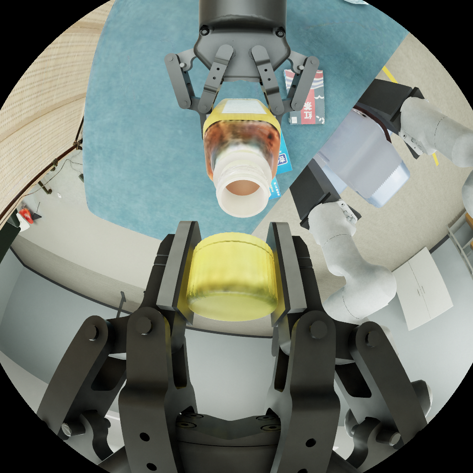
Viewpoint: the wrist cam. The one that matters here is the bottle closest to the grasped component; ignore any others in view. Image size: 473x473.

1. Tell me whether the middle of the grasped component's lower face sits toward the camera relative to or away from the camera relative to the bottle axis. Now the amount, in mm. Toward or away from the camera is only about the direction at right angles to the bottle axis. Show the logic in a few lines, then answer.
Leading end at [233, 257], bottle at [243, 198]
Gap along the axis ≈ 31.1 mm
Pushed straight on, it lands at [234, 206]
Its miss has a component of 8.0 px away from the camera
Scale that way ≈ 1.59 px/mm
Offset = 8.0 / 1.59 = 5.0 mm
Final answer: away, 5.0 mm
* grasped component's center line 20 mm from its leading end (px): [231, 307]
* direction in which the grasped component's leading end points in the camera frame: [0.01, -0.75, 0.66]
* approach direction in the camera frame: [0.02, -0.75, 0.67]
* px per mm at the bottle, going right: 2.1
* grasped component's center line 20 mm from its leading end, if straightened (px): [231, 306]
